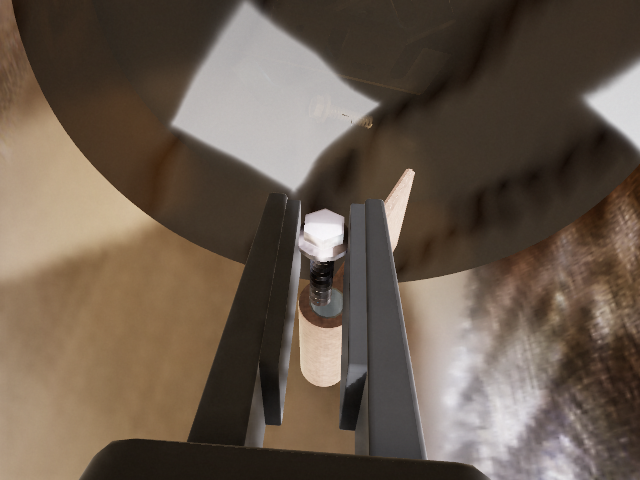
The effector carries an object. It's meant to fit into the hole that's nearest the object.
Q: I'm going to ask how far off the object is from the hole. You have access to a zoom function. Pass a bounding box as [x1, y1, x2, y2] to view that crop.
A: [270, 200, 400, 330]
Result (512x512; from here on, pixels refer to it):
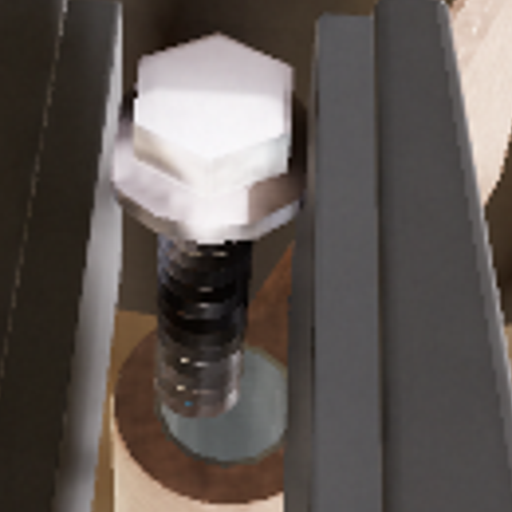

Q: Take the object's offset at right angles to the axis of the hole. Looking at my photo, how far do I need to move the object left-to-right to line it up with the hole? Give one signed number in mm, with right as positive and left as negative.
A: +2 mm

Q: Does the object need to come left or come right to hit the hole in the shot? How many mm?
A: Right, 2 mm

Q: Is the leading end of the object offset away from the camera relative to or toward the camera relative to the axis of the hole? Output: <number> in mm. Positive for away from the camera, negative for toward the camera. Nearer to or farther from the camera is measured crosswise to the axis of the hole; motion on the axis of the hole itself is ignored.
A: -1

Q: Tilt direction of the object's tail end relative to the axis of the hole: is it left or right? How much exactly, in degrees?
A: 0 degrees

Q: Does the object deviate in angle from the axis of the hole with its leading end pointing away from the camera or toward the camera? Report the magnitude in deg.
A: toward, 5 degrees

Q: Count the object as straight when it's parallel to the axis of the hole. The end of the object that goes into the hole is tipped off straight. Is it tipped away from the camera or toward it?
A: toward
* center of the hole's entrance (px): x=227, y=402
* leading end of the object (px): x=197, y=390
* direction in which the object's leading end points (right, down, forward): [-0.03, 0.68, 0.73]
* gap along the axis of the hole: 2 mm
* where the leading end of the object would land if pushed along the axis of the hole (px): x=197, y=407
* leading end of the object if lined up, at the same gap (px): x=228, y=384
